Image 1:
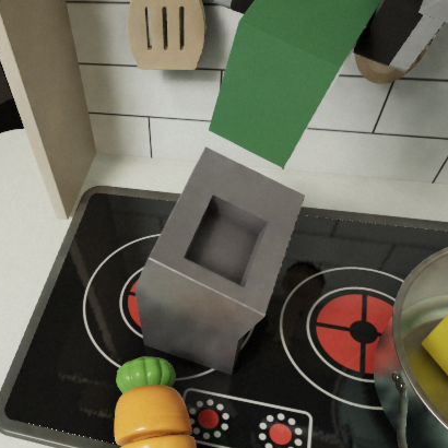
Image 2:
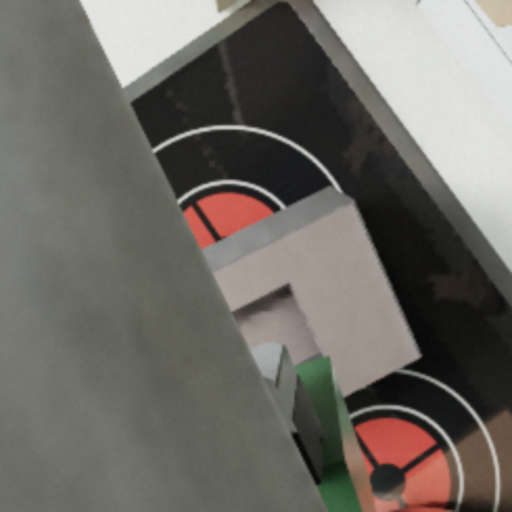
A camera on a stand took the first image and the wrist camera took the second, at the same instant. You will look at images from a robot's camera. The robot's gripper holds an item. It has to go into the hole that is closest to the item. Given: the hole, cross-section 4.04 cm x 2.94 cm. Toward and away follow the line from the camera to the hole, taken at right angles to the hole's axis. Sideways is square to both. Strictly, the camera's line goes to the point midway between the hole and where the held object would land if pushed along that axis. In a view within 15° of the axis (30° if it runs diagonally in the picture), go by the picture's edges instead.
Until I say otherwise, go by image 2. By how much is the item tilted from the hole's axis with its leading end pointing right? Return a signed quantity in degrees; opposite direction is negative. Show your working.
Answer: Leading end at (257, 443)
10 mm back along its center line: (255, 471)
If it were straight, that would be at (266, 472)
The difference has a component of 10.4 px left
At about 5.61 px/mm, that's 10.4 / 5.61 = 1.9 mm
Its tail end leans asin(1.9 / 10) = 11° that way, so its leading end points right
=> 11

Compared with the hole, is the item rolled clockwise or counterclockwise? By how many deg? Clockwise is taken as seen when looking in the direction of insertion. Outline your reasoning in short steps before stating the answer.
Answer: Across its leading end, its midline runs from (168, 469) to (349, 416)
Matched to the hole, that would run from (172, 478) to (345, 406)
So it's rolled about 7° clockwise
=> Clockwise, 7 degrees

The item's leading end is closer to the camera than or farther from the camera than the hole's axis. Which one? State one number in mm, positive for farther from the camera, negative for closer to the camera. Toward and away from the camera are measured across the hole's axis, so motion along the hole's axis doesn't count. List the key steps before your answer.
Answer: Image 2: leading end at (257, 443), hole at (249, 355)
Image 1: leading end at (271, 108), hole at (227, 239)
Let g be the gap along the axis, d the offset away from image 2's camera, and s the offset to the right in image 2
s ≈ -4.6 mm
In image 2 it looks 16.4 mm out along the axis: 0.41 g + 0.91 d + 0.03 s = 16.4
In image 1 it looks 41.3 mm out along the axis: 0.66 g + 0.02 d + 0.75 s = 41.3
Solving: g = 68.2 mm, d = -12.5 mm
=> -12.5

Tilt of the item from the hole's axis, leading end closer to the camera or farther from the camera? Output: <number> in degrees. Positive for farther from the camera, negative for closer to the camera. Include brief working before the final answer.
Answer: Leading end at (257, 443)
10 mm back along its center line: (255, 471)
If it were straight, that would be at (266, 472)
The difference has a component of 3.9 px closer to the camera
At about 4.92 px/mm, that's 3.9 / 4.92 = 0.8 mm
Its tail end leans asin(0.8 / 10) = 5° that way, so its leading end points farther from the camera
=> 5
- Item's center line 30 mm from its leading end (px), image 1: (308, 23)
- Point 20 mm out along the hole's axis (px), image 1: (246, 212)
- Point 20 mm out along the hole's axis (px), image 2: (259, 384)
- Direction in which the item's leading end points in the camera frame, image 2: [0.03, -0.19, 0.98]
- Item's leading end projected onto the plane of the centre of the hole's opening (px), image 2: (221, 322)
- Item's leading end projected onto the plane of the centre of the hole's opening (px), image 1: (200, 230)

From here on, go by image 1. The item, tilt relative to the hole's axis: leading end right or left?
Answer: Right

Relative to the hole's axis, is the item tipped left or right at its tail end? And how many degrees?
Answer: Left, 5 degrees
